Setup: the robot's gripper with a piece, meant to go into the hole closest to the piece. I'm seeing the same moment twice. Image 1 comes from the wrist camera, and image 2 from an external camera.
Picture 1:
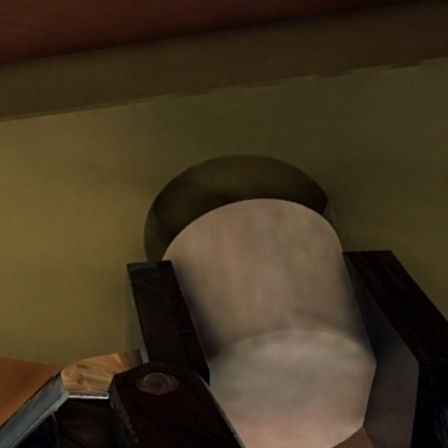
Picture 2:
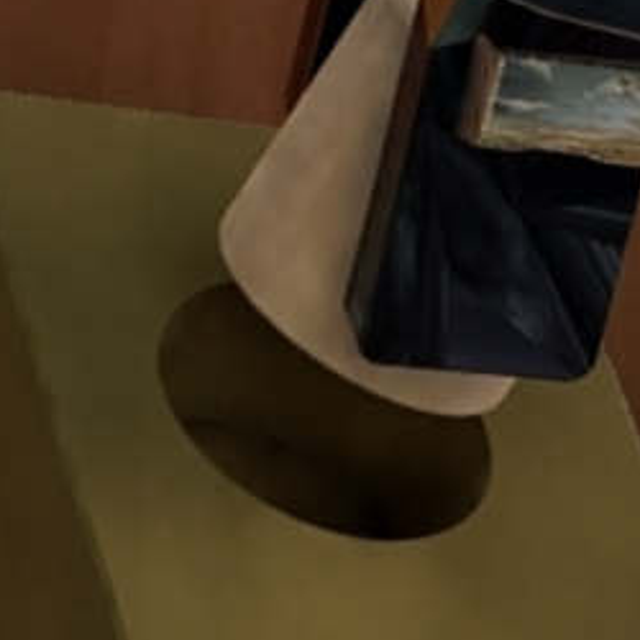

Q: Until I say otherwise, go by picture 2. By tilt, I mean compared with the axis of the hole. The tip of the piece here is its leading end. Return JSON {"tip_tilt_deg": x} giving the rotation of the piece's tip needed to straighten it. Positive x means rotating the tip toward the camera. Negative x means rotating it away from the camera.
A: {"tip_tilt_deg": -13}
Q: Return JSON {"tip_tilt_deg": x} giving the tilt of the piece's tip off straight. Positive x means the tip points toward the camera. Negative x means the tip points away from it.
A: {"tip_tilt_deg": 13}
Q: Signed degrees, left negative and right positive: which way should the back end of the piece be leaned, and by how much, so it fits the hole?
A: -5°
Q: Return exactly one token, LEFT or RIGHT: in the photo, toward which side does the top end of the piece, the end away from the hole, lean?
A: RIGHT
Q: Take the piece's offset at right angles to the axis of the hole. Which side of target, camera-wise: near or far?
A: Far.
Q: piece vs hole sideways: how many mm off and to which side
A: 1.3 mm, left
